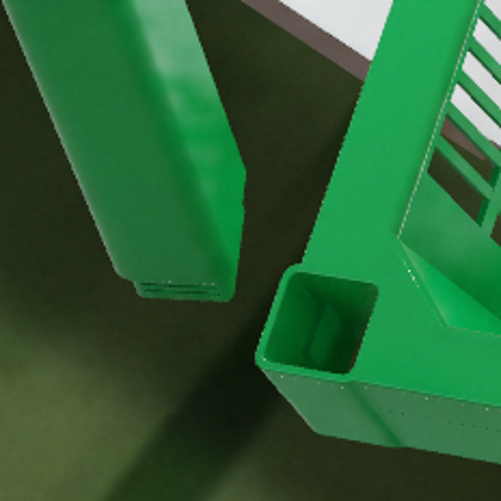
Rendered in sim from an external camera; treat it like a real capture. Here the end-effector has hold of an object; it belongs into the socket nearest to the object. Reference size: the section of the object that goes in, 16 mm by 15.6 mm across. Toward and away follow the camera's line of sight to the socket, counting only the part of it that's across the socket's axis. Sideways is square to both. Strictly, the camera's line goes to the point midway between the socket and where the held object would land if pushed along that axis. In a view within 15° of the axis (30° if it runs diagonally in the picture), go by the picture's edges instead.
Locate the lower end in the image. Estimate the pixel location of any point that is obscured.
(190, 254)

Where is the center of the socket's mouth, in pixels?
(321, 323)

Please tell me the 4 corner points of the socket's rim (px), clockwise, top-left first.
(292, 270), (381, 285), (350, 376), (260, 360)

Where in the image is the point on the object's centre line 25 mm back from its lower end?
(165, 189)

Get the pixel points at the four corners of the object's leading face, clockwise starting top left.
(147, 206), (244, 211), (233, 302), (135, 297)

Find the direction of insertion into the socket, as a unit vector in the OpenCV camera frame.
[0.36, 0.47, 0.81]

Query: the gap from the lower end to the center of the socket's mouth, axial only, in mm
29.2

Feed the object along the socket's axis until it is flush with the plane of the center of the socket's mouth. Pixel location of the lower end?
(254, 332)

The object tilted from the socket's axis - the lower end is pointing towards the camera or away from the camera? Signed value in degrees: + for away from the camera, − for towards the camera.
10

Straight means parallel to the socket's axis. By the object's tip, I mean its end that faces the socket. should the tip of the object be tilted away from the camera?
no

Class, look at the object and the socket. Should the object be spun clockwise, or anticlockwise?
clockwise

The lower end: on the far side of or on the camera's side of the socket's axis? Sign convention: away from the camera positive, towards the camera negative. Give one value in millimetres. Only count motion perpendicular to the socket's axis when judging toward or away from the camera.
6.7

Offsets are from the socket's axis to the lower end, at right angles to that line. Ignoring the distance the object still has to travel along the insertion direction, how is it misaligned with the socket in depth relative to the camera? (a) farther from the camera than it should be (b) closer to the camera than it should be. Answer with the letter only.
a

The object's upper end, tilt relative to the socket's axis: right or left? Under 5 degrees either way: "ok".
Right

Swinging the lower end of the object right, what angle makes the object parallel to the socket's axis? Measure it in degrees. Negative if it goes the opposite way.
8
